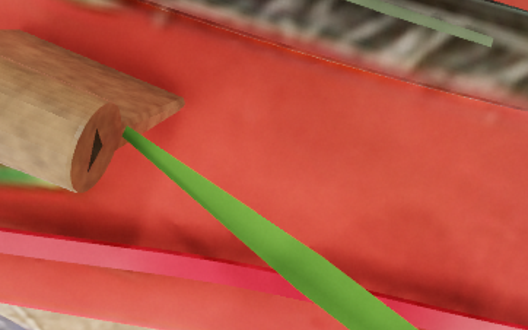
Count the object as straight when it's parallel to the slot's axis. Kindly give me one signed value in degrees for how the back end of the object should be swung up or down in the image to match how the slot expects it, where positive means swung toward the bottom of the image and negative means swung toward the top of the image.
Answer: -15°

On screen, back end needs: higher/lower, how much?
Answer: Higher, 15°

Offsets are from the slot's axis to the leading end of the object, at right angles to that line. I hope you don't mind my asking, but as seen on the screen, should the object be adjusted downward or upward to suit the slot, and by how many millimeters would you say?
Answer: Downward, 4.3 mm

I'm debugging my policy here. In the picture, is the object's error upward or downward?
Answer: Upward

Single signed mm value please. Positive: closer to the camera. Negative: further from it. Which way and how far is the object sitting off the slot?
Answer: -2.2

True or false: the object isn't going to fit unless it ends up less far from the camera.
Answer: True

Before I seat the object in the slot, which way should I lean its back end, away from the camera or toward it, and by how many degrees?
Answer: Away from the camera, by 7 degrees.

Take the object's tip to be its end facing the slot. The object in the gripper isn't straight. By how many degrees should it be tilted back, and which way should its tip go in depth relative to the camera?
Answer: 7°, tip toward the camera
